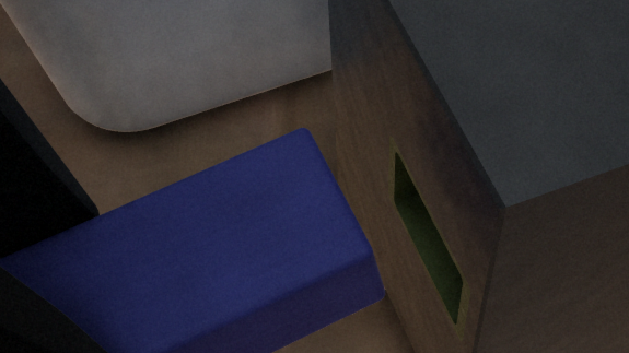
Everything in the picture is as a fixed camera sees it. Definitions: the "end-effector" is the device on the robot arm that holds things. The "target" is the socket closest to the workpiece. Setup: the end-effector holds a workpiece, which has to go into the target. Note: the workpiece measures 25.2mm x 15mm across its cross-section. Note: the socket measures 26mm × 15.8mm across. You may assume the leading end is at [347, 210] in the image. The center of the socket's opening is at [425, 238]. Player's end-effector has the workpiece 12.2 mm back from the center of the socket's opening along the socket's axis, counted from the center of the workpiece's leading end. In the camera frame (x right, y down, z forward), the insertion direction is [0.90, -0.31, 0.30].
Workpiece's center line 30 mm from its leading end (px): [155, 298]
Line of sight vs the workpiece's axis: 86°
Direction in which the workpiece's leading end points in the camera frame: [0.89, -0.42, 0.20]
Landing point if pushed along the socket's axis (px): [422, 185]

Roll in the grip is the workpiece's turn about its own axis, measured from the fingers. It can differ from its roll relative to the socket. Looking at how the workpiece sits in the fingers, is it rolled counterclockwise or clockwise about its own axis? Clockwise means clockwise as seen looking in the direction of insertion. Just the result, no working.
Clockwise

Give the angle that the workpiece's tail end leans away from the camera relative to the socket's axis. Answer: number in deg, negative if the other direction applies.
+6

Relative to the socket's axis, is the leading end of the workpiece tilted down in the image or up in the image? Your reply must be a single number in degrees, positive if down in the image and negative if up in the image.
-6

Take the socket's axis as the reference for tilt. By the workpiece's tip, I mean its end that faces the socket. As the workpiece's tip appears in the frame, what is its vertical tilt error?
Tip tilted up

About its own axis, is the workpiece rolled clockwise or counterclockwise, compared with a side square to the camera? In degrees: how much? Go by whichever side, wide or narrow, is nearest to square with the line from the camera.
Counterclockwise, 33°

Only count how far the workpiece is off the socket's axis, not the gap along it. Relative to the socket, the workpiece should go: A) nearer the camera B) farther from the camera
B

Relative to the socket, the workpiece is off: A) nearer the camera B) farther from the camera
A

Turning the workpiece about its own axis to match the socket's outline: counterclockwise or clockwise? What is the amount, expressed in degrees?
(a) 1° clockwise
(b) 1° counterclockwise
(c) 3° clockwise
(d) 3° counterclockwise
c
